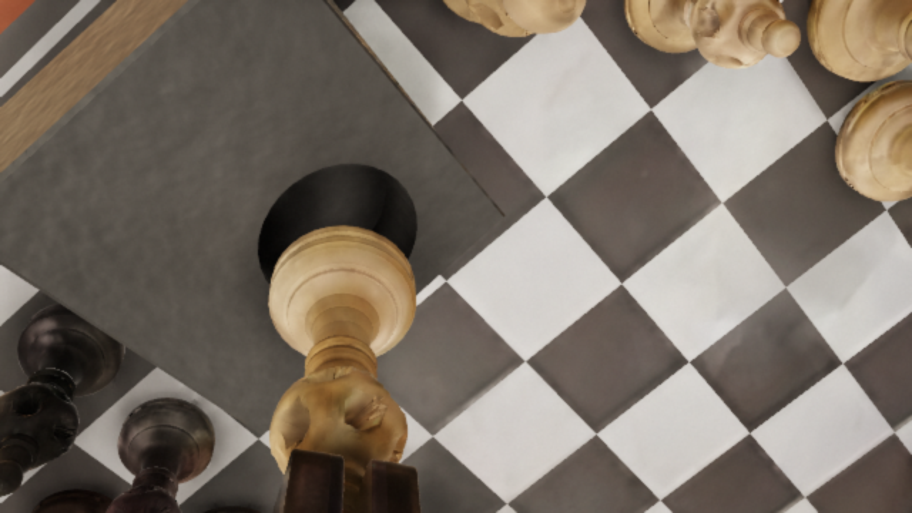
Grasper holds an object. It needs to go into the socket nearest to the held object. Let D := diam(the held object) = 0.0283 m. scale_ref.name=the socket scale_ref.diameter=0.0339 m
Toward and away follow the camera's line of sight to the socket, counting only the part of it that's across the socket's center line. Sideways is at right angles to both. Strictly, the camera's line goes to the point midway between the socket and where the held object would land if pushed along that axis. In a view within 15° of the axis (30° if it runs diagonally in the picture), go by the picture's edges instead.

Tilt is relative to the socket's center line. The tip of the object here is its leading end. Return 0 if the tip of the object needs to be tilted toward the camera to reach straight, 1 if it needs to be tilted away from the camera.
0
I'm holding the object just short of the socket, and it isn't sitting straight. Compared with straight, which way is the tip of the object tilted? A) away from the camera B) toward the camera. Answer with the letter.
A
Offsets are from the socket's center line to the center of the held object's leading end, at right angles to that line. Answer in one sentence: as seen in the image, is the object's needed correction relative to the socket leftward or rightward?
Its needed correction is rightward.
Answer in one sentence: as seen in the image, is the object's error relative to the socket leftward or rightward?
Its error is leftward.
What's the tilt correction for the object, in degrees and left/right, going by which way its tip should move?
17° left
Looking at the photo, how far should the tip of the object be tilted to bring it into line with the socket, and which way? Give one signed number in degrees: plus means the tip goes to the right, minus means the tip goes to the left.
-17°
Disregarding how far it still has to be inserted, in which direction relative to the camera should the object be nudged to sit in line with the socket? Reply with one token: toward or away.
toward
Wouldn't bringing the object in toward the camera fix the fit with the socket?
Yes
